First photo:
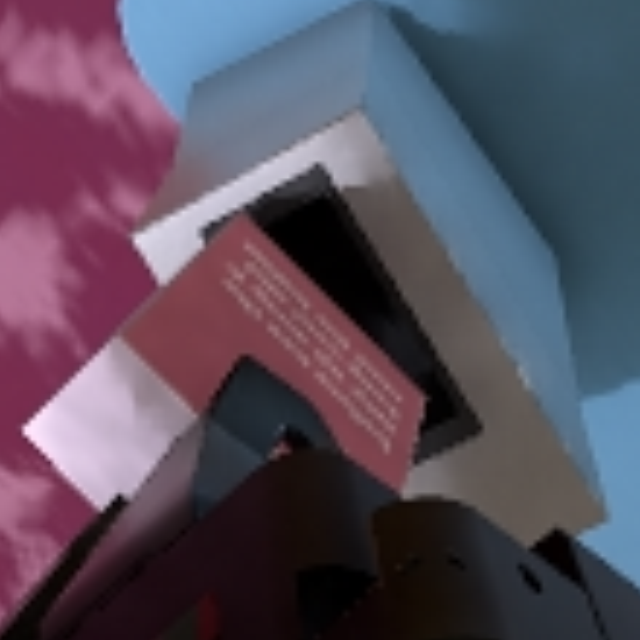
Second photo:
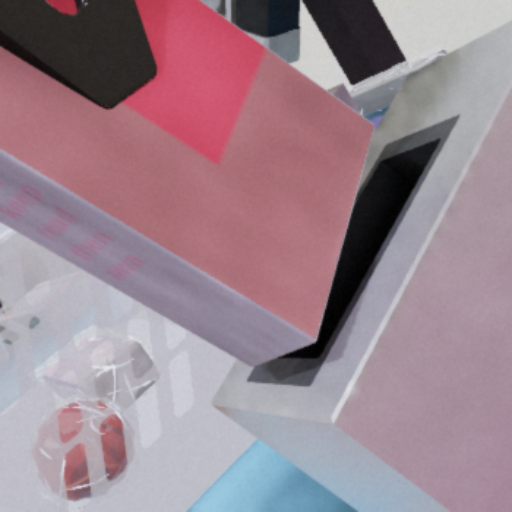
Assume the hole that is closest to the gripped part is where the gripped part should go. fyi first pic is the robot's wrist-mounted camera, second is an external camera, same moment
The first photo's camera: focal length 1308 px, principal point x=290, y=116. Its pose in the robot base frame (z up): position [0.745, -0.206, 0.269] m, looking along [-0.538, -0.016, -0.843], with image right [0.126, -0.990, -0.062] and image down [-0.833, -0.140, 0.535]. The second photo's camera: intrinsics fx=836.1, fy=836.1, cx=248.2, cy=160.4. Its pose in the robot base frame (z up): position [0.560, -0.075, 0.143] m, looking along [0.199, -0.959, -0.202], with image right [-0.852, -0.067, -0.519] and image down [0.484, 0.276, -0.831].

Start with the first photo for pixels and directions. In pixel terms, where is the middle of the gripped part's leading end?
x=296, y=337

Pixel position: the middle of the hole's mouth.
x=343, y=331

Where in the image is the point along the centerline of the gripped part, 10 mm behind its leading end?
x=286, y=356

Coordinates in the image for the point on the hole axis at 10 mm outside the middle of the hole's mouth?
x=340, y=354

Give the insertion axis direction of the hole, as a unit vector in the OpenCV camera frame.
[0.09, -0.24, 0.97]

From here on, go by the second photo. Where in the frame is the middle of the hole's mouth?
x=353, y=247

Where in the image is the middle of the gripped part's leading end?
x=317, y=241

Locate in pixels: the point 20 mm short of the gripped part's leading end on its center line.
x=227, y=183

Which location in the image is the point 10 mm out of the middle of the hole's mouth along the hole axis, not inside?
x=314, y=216

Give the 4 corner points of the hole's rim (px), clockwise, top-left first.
x=380, y=160, x=442, y=137, x=319, y=358, x=265, y=357

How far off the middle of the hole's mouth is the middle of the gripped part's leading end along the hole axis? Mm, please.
9.0 mm

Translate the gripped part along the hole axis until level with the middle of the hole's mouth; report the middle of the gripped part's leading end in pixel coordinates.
x=353, y=270

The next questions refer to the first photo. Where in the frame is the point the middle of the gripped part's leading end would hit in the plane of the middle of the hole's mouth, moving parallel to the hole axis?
x=301, y=318

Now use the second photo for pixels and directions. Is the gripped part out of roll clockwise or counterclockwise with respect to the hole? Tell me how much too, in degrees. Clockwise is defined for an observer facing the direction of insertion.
15° counterclockwise

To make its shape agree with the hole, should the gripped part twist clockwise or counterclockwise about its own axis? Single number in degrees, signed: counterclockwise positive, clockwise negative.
-15

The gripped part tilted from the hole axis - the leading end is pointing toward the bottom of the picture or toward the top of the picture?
Up

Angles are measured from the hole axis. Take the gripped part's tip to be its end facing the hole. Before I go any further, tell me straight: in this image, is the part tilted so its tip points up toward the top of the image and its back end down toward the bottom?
Yes

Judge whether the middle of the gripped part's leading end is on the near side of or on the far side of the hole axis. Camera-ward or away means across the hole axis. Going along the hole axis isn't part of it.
Near side

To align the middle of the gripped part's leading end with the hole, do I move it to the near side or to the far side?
Far side

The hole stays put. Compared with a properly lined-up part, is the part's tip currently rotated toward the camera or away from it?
The tip is rotated 5° away from the camera.
